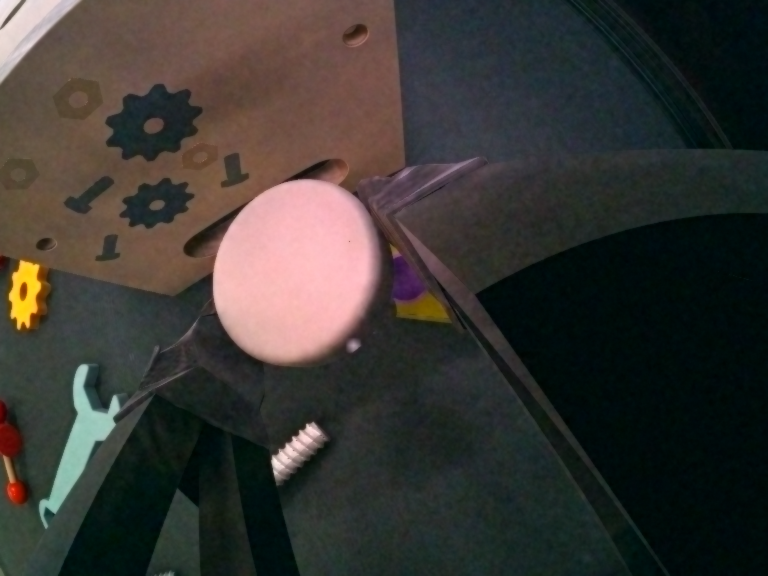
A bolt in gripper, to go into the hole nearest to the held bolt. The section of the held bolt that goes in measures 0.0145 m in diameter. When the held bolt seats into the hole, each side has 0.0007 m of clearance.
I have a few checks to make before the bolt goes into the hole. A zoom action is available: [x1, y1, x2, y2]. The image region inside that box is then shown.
[280, 220, 480, 420]
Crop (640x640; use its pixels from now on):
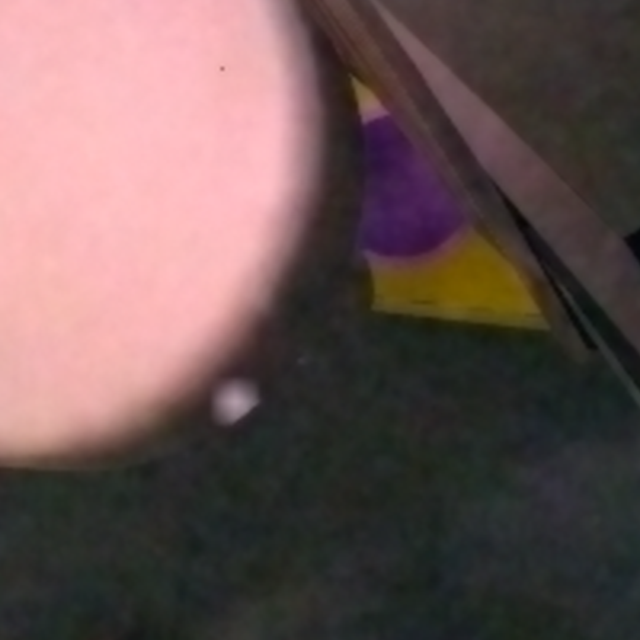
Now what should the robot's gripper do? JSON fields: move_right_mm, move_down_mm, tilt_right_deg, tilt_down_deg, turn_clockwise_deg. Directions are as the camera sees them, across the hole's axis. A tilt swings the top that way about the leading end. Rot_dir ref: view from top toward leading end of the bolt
{"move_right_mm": 8.9, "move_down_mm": -12.7, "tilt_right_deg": 11, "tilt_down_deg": 4, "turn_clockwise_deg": 0}
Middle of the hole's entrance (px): (399,185)
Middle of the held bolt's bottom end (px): (306,293)
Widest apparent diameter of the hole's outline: 145 px
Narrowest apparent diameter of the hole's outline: 142 px
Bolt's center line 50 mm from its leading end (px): (59,168)
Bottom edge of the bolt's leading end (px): (304,363)
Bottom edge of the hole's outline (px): (400,257)
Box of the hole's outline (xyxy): [327, 114, 471, 256]
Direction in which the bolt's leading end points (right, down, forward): [0.26, 0.20, 0.94]
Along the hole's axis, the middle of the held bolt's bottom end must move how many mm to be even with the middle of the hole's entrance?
Can't tell exactly when looking along the axis: probably 4 to 17 mm. A look from the side would help.
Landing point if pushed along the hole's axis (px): (317,302)
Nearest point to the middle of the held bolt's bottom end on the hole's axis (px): (397,163)
